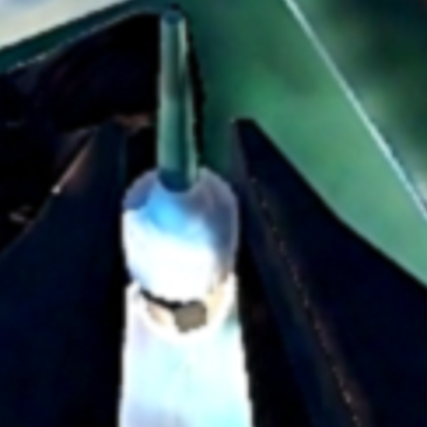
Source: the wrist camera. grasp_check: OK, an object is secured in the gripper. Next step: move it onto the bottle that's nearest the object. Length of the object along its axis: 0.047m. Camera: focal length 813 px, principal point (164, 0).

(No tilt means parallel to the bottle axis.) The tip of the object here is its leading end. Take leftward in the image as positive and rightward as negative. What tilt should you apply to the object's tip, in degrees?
-8°

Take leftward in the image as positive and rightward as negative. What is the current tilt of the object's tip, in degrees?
8°

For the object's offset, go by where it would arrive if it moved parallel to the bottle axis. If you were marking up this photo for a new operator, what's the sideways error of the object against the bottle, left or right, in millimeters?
Right, 1.7 mm

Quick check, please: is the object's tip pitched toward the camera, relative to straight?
No
